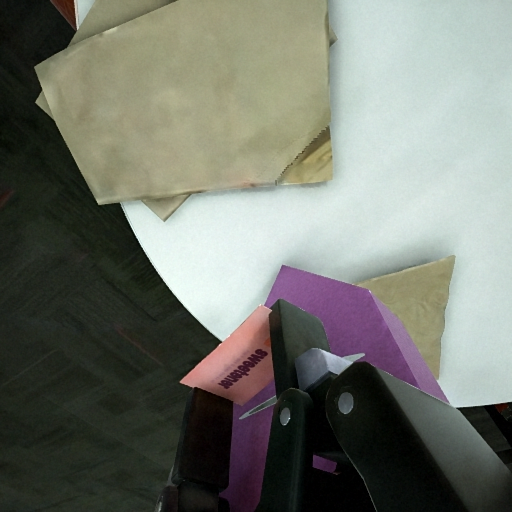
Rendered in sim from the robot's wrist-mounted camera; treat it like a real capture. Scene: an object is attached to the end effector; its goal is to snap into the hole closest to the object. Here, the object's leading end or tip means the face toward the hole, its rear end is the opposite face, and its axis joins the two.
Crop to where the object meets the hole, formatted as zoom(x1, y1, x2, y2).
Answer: zoom(190, 262, 440, 512)
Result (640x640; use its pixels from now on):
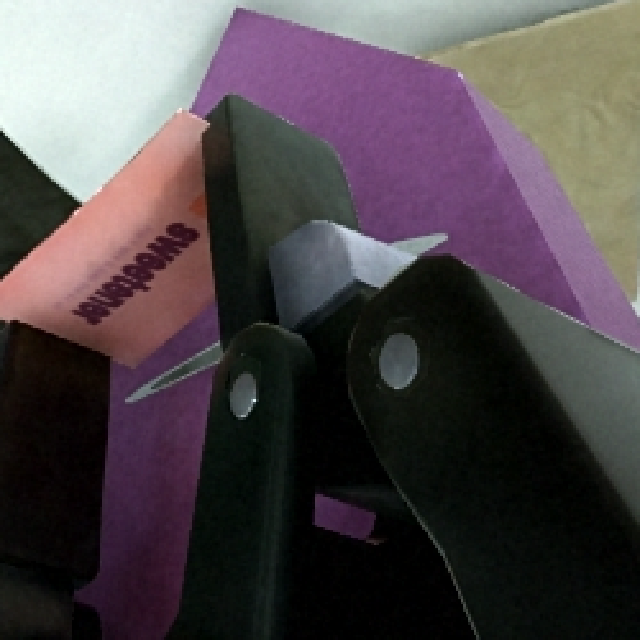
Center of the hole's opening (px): (266, 327)
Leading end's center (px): (227, 291)
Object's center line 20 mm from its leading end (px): (132, 250)
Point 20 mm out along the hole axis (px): (191, 278)
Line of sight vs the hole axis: 50°
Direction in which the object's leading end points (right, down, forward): [0.82, 0.48, 0.31]
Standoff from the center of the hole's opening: 15 mm
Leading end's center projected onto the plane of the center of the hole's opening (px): (283, 329)
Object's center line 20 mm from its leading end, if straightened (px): (144, 236)

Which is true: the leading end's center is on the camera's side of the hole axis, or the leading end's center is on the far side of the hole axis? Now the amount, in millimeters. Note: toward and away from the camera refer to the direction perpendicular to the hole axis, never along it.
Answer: 4 mm to the camera's side

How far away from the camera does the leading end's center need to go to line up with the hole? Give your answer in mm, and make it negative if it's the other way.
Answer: 4

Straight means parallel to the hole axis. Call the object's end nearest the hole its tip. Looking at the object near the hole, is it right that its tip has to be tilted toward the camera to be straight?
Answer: No

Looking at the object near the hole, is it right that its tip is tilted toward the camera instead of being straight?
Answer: Yes

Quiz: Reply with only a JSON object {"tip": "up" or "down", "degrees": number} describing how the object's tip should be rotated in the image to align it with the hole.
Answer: {"tip": "down", "degrees": 9}
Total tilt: 9°
